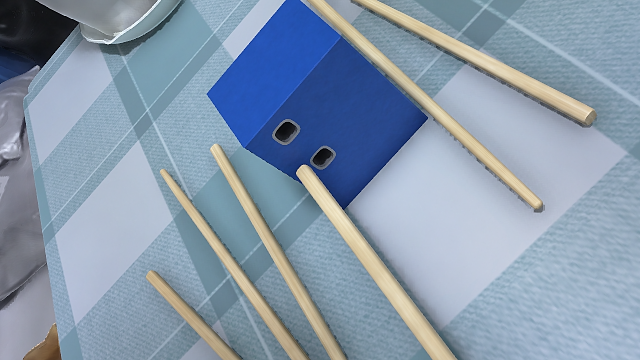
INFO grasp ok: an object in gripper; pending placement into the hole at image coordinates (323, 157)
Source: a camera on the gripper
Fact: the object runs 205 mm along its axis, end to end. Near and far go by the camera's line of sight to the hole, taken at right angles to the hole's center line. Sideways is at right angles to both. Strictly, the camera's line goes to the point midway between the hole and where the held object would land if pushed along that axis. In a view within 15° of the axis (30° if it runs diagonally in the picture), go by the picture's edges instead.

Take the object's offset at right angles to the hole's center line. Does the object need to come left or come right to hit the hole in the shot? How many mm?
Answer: Right, 8.4 mm

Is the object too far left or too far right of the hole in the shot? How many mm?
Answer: Left, 8.4 mm

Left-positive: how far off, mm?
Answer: 8.4 mm
